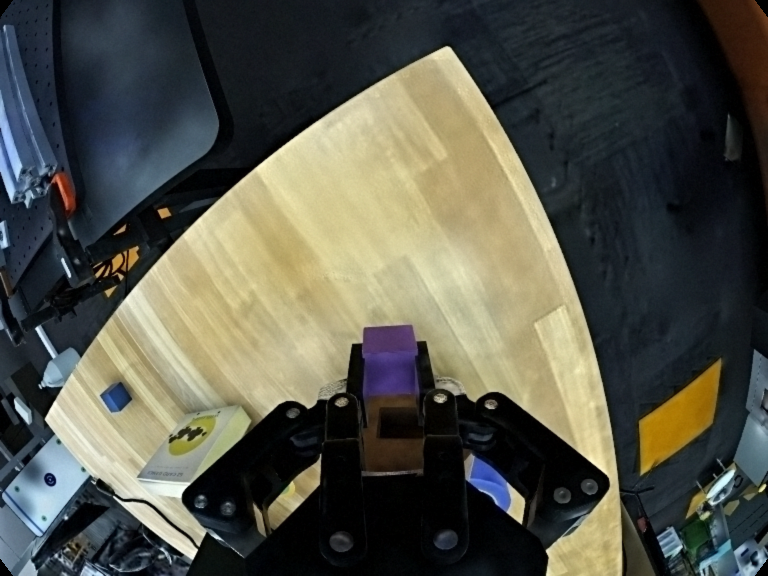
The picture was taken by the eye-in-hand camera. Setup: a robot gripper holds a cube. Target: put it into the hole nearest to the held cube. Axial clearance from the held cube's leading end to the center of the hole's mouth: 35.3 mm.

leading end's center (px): [391, 379]
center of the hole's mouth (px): [400, 422]
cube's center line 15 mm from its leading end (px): [389, 356]
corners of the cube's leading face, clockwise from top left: [367, 366], [413, 363], [418, 393], [366, 396]
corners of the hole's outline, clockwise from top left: [379, 407], [423, 407], [424, 438], [375, 438]
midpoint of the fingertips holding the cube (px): [390, 358]
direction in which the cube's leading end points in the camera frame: [0.05, 0.93, 0.37]
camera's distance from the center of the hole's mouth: 19.7 cm
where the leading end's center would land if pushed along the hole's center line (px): [393, 427]
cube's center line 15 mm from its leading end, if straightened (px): [390, 355]
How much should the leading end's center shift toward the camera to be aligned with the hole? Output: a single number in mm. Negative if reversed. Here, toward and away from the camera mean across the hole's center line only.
-4.1
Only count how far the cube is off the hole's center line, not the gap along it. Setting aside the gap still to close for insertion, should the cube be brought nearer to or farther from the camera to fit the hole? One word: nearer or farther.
farther
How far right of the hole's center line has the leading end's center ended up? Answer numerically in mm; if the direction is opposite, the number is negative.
-4.6
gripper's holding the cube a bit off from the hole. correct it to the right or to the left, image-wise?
to the right
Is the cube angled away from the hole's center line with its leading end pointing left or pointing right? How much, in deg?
0.4 deg right
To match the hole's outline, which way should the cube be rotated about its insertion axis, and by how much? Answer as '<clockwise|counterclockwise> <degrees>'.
clockwise 5.4
